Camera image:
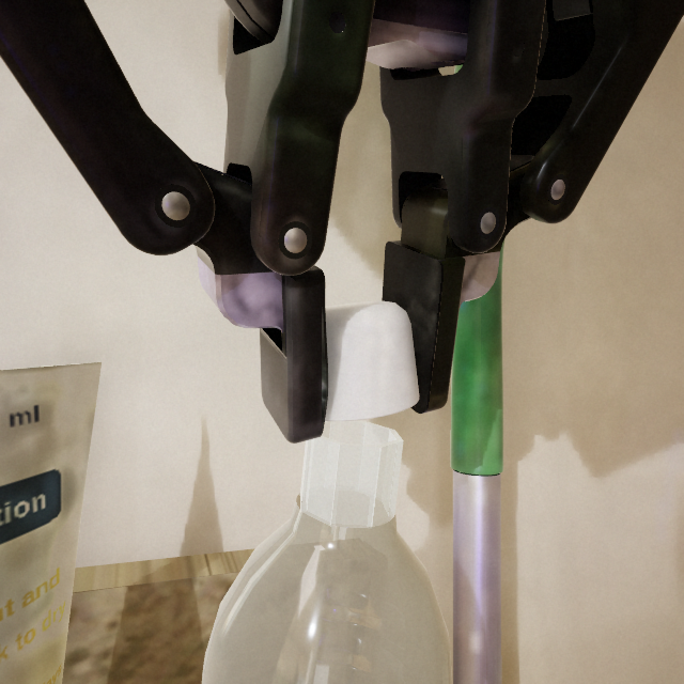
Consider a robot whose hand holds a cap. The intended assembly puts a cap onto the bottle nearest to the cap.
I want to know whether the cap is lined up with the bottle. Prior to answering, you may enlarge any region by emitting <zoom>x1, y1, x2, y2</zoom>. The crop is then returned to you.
<zoom>270, 250, 480, 460</zoom>
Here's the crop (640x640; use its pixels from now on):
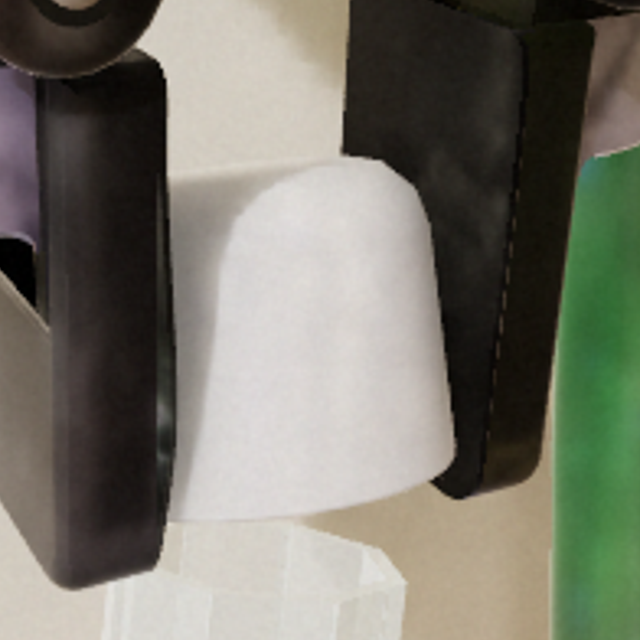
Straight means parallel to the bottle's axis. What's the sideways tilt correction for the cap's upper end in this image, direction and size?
Right, 12°
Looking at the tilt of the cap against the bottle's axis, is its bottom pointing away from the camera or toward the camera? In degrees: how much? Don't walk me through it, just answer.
3 degrees away
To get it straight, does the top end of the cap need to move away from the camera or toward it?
Away
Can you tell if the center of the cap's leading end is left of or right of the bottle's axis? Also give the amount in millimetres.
0.1 mm right
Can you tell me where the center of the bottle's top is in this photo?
[256, 554]
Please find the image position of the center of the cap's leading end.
[267, 469]
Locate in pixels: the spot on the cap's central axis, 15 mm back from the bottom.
[246, 277]
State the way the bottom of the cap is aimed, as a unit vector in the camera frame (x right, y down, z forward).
[0.11, 0.99, 0.12]
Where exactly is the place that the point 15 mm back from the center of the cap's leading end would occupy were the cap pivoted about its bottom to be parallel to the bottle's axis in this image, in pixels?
[289, 276]
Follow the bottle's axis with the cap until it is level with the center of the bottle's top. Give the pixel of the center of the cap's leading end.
[258, 552]
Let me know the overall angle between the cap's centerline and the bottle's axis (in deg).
13
